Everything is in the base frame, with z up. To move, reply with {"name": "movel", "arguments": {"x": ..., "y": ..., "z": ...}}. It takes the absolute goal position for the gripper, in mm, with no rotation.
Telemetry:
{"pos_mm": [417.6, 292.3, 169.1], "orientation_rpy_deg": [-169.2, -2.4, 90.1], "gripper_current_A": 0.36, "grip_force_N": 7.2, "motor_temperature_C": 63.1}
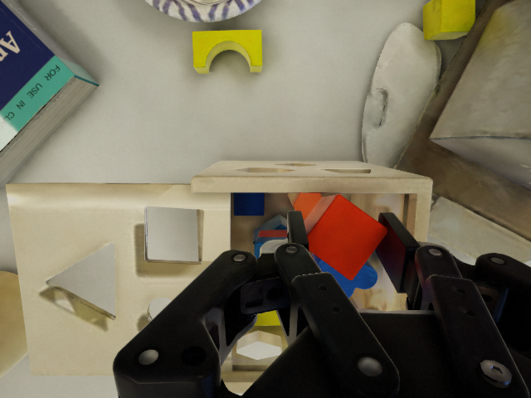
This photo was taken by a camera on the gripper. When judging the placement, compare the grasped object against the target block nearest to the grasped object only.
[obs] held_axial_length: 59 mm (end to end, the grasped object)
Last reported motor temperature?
63.1 C
